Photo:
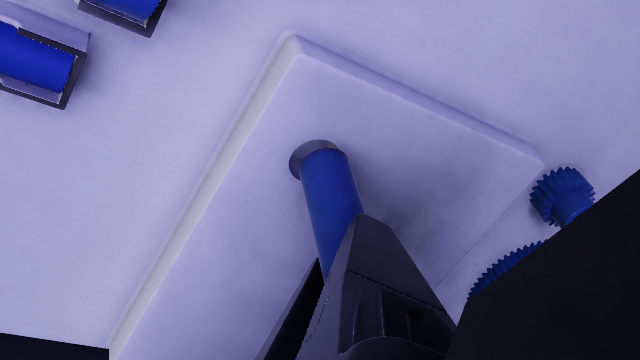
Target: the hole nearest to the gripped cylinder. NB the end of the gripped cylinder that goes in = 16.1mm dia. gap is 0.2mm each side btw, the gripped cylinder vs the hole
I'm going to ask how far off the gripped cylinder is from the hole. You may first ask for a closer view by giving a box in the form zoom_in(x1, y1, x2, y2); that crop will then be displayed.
zoom_in(220, 100, 370, 250)
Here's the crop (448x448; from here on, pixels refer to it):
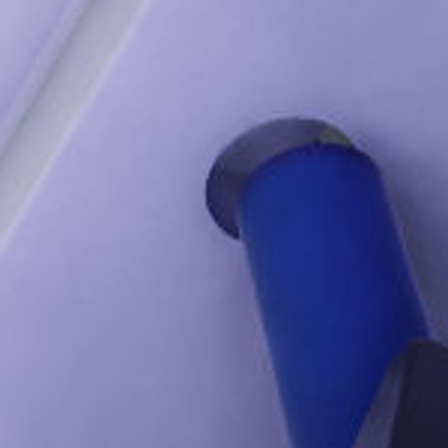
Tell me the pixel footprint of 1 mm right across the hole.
9.4
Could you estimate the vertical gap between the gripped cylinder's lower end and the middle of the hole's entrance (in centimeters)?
0.26 cm
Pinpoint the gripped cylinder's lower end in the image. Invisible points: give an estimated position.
(309, 196)
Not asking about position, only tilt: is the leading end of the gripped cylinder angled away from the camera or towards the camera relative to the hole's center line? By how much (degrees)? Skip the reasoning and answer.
towards, 6°
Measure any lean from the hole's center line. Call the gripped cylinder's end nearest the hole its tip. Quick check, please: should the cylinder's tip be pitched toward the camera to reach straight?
No
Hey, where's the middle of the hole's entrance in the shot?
(284, 184)
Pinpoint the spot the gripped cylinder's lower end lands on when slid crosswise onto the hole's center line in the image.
(289, 199)
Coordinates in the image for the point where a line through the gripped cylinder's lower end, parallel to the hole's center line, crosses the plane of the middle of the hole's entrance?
(303, 181)
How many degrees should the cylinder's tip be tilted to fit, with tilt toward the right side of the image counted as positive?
-4°
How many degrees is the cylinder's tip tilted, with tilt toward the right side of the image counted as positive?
4°
